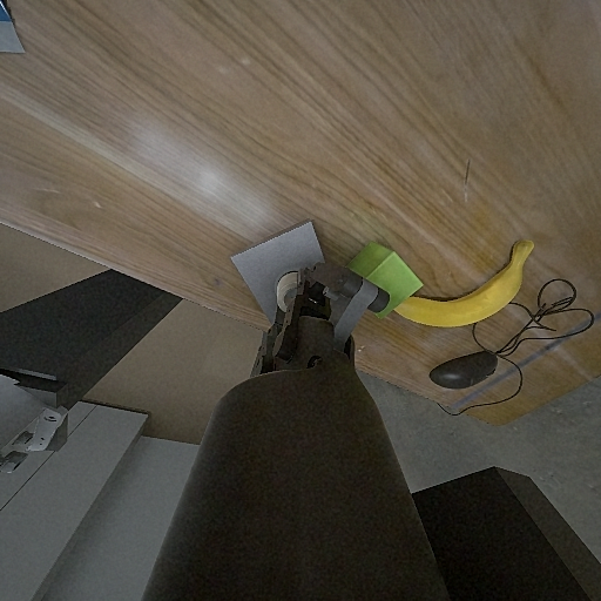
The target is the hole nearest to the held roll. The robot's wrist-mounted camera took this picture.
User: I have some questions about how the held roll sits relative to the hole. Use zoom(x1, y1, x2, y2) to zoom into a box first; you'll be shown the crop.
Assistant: zoom(220, 220, 340, 340)
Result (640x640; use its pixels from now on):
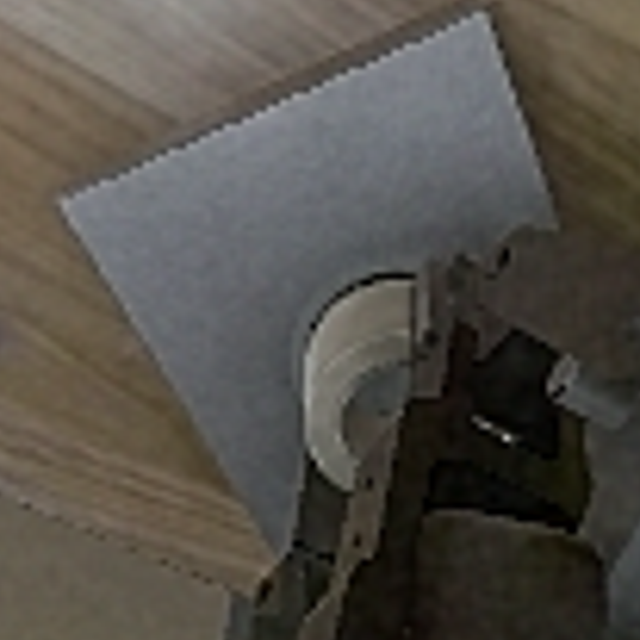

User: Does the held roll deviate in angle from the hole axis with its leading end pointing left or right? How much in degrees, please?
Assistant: Left, 0.4 deg

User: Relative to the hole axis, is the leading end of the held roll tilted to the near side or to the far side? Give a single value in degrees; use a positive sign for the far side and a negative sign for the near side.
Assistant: -4.7

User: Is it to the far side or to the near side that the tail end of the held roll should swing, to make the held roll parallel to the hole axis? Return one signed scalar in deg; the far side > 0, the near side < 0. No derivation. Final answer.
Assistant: -4.7
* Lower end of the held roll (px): (401, 364)
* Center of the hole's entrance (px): (401, 361)
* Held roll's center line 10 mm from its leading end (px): (404, 389)
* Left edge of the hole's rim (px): (306, 371)
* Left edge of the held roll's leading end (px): (307, 375)
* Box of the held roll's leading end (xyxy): [306, 278, 494, 441]
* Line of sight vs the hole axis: 25.5 deg
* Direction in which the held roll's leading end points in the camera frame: [-0.09, -0.56, 0.82]
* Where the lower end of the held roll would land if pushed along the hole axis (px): (400, 353)
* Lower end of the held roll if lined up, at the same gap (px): (402, 372)
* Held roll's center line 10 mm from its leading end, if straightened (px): (404, 386)
